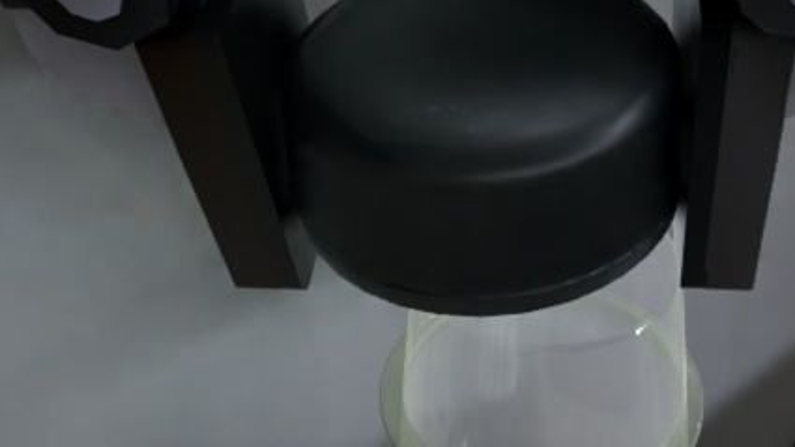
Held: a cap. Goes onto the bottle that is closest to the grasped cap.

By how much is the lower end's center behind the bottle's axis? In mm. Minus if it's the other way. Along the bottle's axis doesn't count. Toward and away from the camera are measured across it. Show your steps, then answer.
Lower end at [487, 173], bottle at [546, 254]
Gap along the axis ≈ 14.1 mm
Pushed straight on, it lands at [489, 281]
Its miss has a component of 28.5 px toward the viewer
Scale that way ≈ 5.65 px/mm
Offset = 28.5 / 5.65 = 5.0 mm
=> -5.0
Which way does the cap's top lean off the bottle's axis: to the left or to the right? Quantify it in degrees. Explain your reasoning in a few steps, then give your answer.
Lower end at [487, 173]
10 mm back along its center line: [481, 95]
If it were straight, that would be at [486, 89]
The difference has a component of 4.9 px to the left
At about 10.07 px/mm, that's 4.9 / 10.07 = 0.5 mm
Its top leans asin(0.5 / 10) = 3° that way, so its lower end points to the right
=> left, 3°
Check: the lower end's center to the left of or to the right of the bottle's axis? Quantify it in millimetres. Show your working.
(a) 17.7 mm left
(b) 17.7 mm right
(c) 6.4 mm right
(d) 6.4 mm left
Lower end at [487, 173], bottle at [546, 254]
Gap along the axis ≈ 14.1 mm
Pushed straight on, it lands at [489, 281]
Its miss has a component of 57.3 px to the left
Scale that way ≈ 8.9 px/mm
Offset = 57.3 / 8.9 = 6.4 mm
=> d
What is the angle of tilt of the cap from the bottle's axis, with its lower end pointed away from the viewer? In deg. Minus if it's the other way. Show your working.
If it were straight, the cap would be seen about 57° from end-on
It's seen about 50° from end-on
Its top leans 57 - 50 = 7° toward the viewer, so its lower end points away from the viewer
=> 7
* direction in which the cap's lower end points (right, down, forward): [0.07, 0.84, 0.54]
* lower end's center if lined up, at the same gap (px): [548, 148]
